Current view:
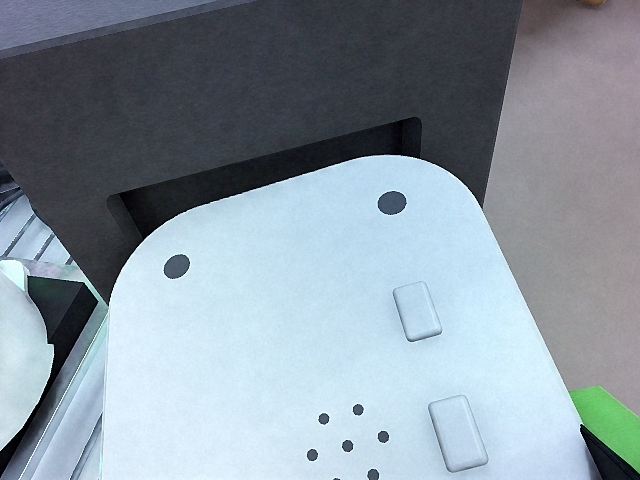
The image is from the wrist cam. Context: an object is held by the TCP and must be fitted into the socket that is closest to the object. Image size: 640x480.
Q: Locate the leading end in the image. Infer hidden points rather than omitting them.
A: (299, 236)
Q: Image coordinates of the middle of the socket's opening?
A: (283, 226)
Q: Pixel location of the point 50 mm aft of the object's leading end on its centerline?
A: (342, 444)
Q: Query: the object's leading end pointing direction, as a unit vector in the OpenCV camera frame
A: [-0.19, -0.80, 0.57]
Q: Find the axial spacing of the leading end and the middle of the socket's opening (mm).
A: 4.8 mm
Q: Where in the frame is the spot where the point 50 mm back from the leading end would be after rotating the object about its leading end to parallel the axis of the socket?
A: (364, 429)
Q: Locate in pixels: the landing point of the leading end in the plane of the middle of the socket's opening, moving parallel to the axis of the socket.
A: (295, 222)
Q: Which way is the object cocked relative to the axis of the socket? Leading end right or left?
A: Right
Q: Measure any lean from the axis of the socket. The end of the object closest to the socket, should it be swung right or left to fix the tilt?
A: It should be swung left.
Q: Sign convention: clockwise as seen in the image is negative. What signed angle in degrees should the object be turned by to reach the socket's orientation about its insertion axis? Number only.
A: -8.7
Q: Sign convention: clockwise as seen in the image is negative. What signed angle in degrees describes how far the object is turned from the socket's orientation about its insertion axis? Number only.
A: 8.7
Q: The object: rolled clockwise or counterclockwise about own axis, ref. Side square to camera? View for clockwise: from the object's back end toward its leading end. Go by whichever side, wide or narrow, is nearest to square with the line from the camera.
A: Counterclockwise
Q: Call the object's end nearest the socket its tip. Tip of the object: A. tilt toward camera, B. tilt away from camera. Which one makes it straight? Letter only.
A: B
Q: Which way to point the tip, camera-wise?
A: Away from the camera.
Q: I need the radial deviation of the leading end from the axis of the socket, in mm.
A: 3.0 mm
